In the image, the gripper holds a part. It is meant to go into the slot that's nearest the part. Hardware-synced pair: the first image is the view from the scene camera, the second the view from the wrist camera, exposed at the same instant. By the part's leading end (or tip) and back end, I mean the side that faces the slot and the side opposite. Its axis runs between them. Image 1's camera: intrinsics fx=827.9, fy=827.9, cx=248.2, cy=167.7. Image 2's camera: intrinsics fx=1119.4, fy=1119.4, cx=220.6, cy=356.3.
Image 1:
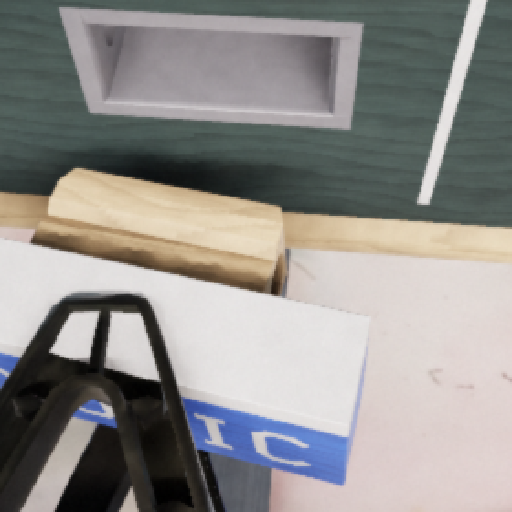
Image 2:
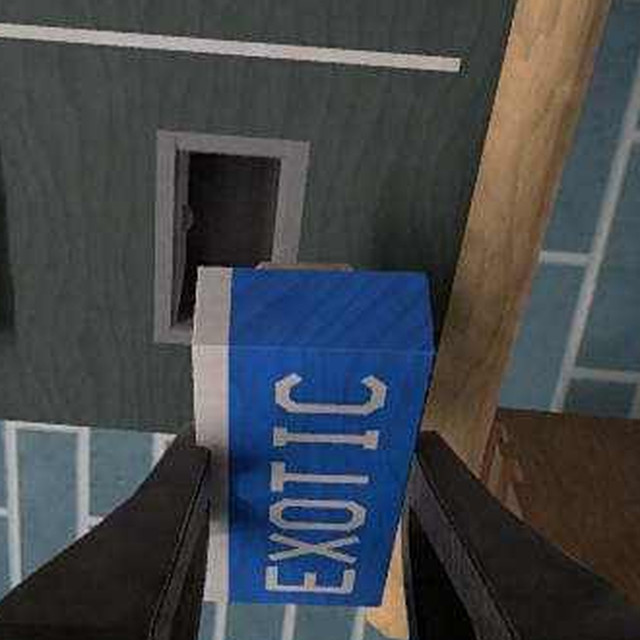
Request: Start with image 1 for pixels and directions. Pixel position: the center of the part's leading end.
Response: x=181, y=208
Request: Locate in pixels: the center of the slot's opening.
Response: x=214, y=71
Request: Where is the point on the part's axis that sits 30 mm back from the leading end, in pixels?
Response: x=125, y=365
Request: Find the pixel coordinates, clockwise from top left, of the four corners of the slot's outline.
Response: x=86, y=24, x=337, y=38, x=330, y=114, x=106, y=101
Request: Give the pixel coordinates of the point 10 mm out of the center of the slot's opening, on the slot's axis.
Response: x=206, y=116
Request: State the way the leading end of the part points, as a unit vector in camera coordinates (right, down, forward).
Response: [0.26, -0.82, 0.52]
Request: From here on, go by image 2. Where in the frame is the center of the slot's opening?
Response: x=226, y=248
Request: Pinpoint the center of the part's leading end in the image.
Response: x=300, y=333
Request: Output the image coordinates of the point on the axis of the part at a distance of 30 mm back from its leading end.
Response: x=300, y=466
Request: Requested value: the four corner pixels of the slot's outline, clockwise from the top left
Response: x=177, y=150, x=286, y=159, x=269, y=336, x=172, y=328
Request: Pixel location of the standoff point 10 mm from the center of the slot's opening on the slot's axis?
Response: x=222, y=278
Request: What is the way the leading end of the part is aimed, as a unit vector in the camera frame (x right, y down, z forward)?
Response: [0.04, -0.76, 0.65]
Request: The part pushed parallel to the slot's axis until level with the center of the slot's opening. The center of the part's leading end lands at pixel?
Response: x=301, y=273
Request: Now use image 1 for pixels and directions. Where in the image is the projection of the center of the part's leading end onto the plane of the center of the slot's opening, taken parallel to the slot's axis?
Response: x=196, y=123
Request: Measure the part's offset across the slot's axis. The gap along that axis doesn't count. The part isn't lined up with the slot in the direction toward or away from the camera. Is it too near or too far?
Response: Too far
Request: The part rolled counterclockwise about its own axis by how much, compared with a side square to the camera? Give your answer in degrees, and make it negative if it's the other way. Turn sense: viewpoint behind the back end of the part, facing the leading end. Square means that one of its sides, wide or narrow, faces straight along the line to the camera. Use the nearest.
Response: 18
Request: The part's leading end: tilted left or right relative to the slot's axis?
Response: right
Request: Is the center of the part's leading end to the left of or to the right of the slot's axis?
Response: left
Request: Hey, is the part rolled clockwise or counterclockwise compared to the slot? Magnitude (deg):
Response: counterclockwise, 3°
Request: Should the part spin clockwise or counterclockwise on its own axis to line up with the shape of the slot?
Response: clockwise
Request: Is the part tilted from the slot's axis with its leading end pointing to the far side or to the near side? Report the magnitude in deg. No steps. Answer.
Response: near side, 3°
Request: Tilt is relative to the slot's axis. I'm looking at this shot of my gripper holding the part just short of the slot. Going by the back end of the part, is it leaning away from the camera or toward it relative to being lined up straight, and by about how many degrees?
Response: Away from the camera, 3°
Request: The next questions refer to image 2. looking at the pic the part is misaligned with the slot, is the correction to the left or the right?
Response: to the left
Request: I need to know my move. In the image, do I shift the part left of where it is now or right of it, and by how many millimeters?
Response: Left of it, 15.1 mm
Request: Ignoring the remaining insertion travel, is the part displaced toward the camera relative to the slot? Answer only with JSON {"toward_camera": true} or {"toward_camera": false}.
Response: {"toward_camera": false}
